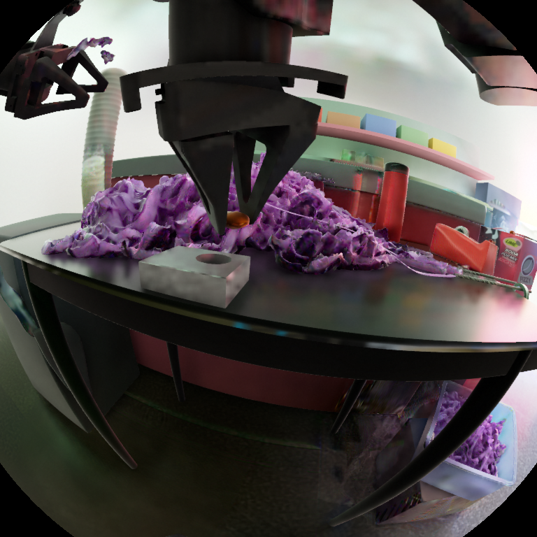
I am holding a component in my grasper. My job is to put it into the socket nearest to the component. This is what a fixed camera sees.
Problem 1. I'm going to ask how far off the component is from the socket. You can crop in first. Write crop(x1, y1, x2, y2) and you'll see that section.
crop(180, 180, 290, 290)
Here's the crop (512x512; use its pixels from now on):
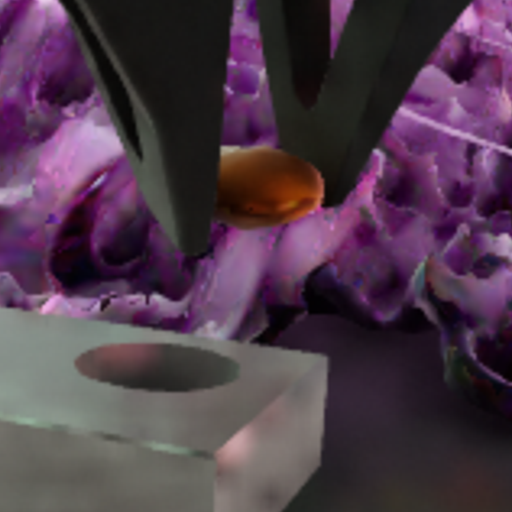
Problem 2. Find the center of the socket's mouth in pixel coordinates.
(156, 364)
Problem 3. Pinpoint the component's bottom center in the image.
(246, 229)
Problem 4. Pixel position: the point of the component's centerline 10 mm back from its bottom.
(249, 161)
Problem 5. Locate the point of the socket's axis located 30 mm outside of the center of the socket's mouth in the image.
(168, 143)
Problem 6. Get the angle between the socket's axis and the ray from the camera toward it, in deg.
73
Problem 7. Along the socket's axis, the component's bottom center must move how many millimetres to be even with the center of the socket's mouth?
16.9 mm
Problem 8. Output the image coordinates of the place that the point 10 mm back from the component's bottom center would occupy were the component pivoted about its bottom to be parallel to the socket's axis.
(251, 161)
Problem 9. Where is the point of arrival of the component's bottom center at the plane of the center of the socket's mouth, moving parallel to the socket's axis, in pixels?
(238, 340)
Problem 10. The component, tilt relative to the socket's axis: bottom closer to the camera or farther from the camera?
farther
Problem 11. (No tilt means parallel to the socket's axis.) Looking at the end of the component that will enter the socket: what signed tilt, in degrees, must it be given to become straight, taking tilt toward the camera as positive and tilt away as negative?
2°
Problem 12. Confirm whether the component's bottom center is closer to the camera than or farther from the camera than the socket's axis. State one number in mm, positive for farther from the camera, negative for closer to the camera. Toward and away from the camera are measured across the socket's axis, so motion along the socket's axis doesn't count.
14.5
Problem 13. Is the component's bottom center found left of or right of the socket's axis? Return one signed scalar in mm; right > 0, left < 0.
11.6
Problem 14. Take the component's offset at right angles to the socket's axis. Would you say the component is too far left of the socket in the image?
No
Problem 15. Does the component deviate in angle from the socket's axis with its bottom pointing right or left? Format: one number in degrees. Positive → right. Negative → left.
1
